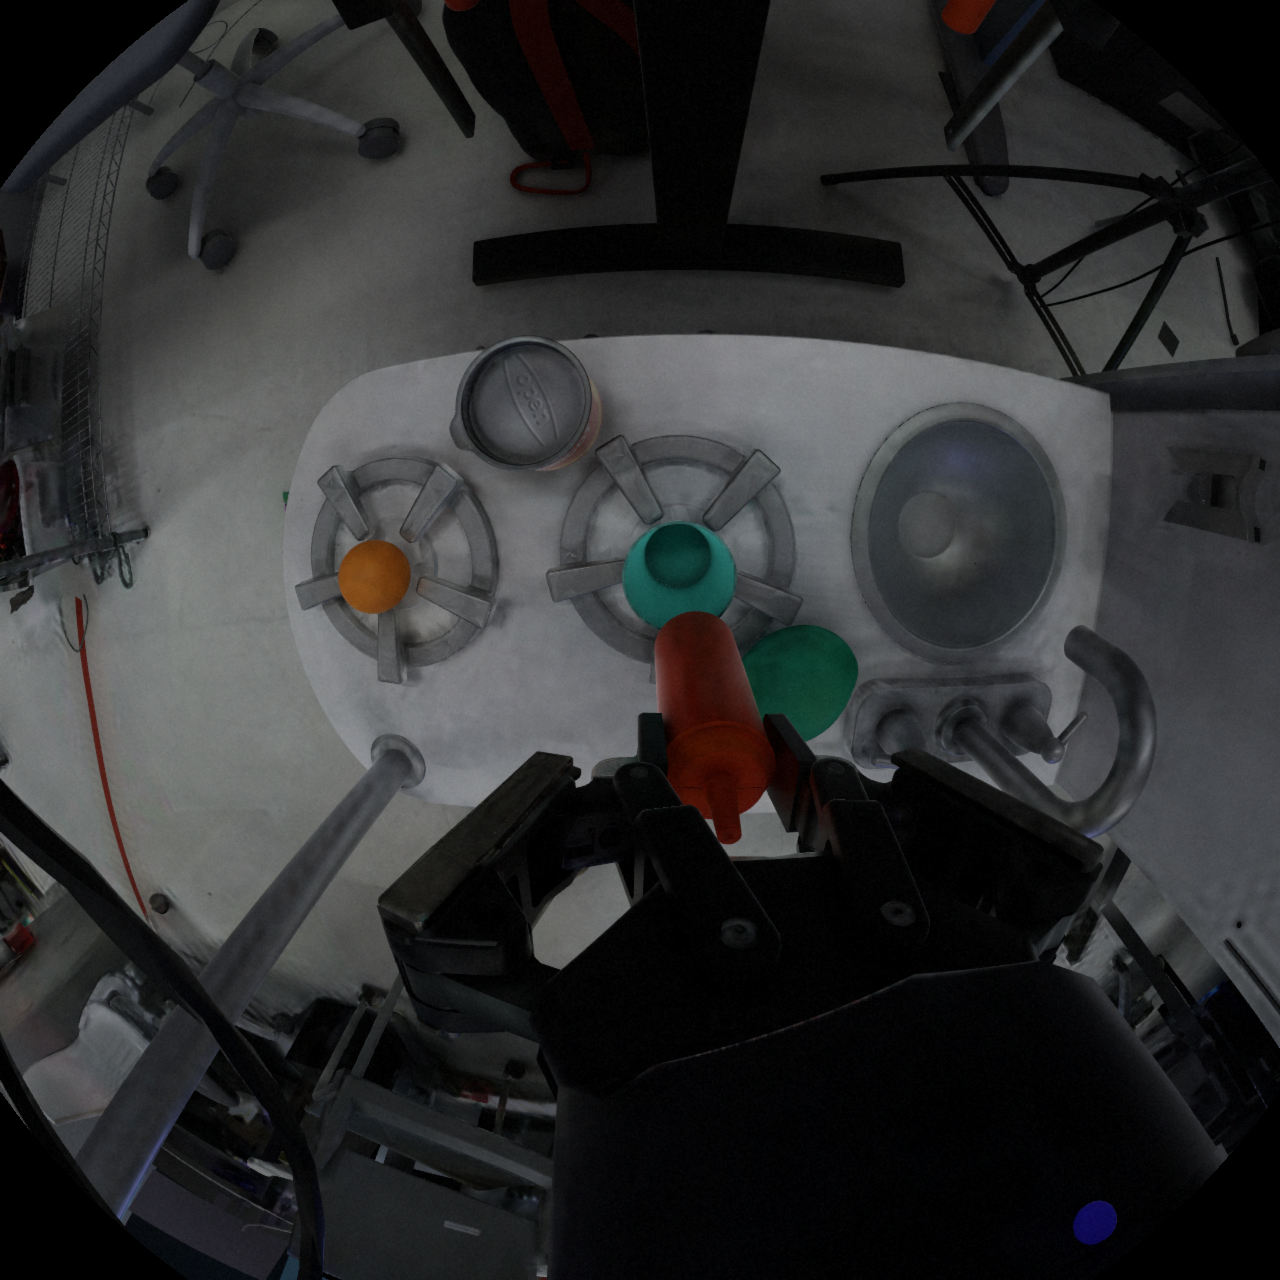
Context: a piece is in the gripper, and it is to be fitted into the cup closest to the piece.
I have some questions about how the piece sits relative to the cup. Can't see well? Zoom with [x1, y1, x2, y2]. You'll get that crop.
[490, 430, 940, 880]
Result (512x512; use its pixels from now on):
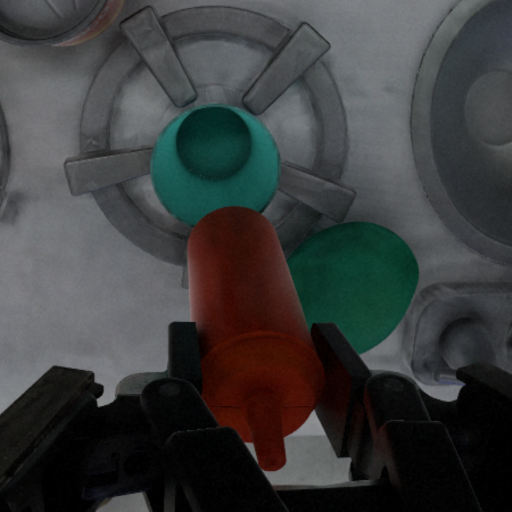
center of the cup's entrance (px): (215, 169)
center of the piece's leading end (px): (232, 247)
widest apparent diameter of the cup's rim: 125 px
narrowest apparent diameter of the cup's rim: 121 px
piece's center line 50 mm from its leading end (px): (246, 318)
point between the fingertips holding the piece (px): (250, 352)
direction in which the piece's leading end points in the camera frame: [0.01, -0.42, 0.91]
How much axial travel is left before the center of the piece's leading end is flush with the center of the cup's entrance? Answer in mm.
Unclear from nearly end-on: roughly 0 to 18 mm. A look from the side would settle it.
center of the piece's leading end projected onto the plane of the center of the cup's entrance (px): (232, 245)
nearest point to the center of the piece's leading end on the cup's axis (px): (215, 170)
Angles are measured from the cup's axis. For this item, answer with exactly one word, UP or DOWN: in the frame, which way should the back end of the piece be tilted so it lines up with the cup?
UP
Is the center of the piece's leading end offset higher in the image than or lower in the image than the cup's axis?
lower
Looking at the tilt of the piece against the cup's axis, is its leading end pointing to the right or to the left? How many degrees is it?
left, 3 deg
